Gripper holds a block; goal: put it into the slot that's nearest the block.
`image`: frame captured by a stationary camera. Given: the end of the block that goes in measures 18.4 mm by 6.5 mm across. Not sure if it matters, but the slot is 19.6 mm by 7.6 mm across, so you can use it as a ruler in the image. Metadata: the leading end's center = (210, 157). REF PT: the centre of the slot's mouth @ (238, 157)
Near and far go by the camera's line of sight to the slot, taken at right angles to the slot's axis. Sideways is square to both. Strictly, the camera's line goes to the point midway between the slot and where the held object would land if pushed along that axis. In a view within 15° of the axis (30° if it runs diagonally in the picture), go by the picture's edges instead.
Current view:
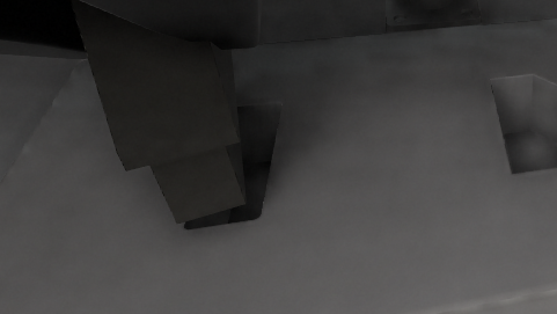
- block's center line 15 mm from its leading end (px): (169, 51)
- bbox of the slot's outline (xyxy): [182, 101, 282, 229]
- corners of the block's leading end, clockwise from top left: (178, 118), (236, 105), (246, 203), (176, 224)
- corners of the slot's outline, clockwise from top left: (220, 108), (282, 101), (259, 217), (182, 229)
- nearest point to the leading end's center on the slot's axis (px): (234, 147)
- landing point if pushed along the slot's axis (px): (214, 168)
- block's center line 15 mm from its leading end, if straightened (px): (167, 55)

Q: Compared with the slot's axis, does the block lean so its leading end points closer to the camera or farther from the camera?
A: closer

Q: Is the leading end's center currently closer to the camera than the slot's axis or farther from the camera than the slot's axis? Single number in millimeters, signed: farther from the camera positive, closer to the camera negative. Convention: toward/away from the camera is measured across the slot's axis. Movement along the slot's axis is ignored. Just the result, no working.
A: -0.2

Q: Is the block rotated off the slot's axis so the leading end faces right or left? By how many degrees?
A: left, 1 degree

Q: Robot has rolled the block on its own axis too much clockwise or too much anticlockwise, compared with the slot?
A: anticlockwise

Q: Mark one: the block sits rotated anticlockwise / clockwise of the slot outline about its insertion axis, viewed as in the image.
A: anticlockwise
